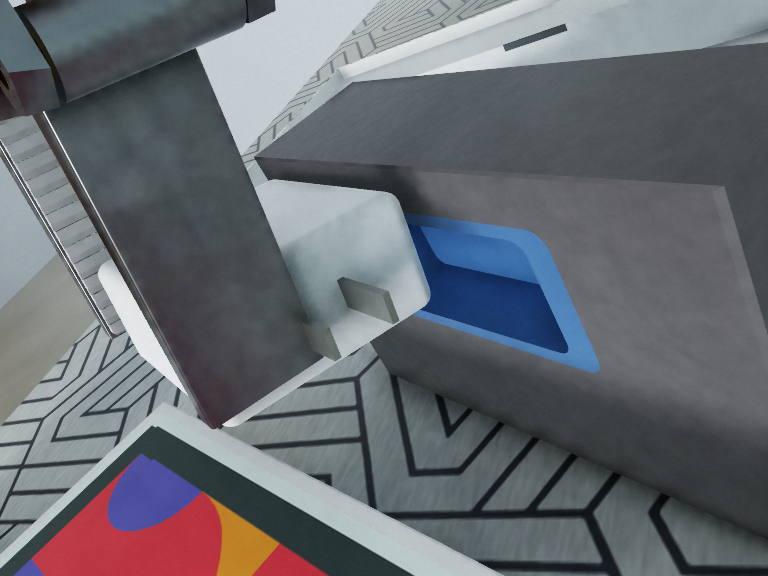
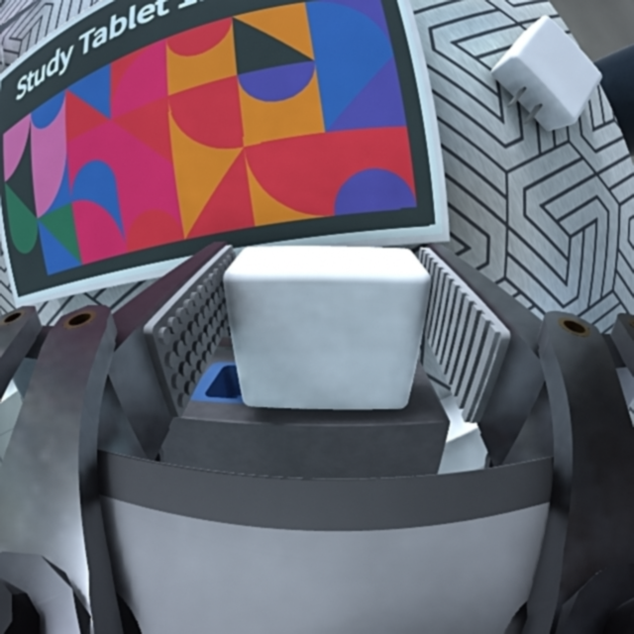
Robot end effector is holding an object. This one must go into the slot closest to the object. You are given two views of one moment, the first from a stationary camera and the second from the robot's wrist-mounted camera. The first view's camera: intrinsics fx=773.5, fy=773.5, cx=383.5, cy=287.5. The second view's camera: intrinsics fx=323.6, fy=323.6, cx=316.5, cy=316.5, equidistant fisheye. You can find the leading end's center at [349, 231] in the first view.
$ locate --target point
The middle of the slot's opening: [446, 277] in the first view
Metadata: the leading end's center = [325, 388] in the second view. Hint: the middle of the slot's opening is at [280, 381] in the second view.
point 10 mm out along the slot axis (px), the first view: [416, 306]
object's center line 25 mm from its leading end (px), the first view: [257, 282]
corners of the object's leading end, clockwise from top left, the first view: [276, 176], [399, 189], [438, 300], [312, 262]
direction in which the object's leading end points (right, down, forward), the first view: [0.78, -0.47, 0.41]
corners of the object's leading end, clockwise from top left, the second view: [256, 365], [395, 367], [406, 411], [243, 408]
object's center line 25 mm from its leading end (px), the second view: [326, 330]
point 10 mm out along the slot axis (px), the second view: [279, 360]
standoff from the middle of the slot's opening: 6.1 mm
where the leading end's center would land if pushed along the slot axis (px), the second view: [325, 401]
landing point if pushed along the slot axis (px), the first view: [367, 216]
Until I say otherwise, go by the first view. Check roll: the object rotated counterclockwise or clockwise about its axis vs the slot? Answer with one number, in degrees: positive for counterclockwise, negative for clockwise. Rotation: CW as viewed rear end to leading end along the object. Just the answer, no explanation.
1
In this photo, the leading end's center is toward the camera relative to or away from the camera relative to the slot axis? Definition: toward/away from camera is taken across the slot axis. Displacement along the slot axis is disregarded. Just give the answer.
away
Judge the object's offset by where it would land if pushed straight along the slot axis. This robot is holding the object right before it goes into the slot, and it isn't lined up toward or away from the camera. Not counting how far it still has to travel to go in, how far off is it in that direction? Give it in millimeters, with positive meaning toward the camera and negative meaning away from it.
-9.9 mm
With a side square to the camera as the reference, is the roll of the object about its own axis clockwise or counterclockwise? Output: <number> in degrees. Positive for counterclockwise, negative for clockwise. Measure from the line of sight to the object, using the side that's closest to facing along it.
-19
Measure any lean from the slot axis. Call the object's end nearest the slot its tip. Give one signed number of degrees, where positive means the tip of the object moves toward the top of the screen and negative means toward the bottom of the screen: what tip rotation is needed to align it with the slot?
10
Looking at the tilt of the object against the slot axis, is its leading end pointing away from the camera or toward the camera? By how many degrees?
3 degrees away
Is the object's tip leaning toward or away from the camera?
It's leaning away from the camera.
